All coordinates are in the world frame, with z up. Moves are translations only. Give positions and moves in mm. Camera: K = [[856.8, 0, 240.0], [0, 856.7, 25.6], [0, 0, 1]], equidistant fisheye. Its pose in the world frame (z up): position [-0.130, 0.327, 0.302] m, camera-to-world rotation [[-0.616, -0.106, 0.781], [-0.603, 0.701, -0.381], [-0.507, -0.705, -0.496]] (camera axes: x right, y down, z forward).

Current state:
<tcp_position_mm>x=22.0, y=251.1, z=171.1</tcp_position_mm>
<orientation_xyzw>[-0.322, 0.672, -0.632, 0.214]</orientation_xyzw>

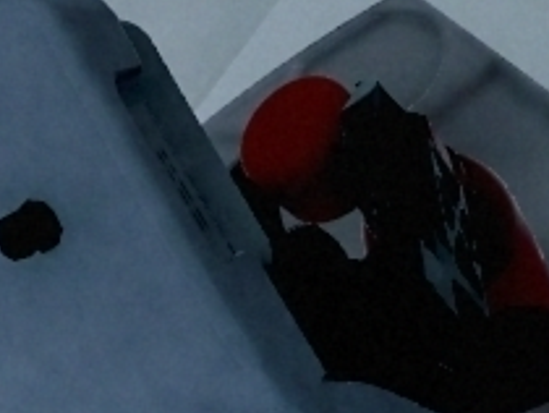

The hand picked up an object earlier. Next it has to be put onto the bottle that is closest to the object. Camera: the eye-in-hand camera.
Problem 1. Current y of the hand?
251.1 mm
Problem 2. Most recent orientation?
[-0.322, 0.672, -0.632, 0.214]
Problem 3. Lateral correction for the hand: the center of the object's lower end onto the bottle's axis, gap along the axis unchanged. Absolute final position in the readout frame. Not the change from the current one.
x=16.0, y=238.8, z=171.1
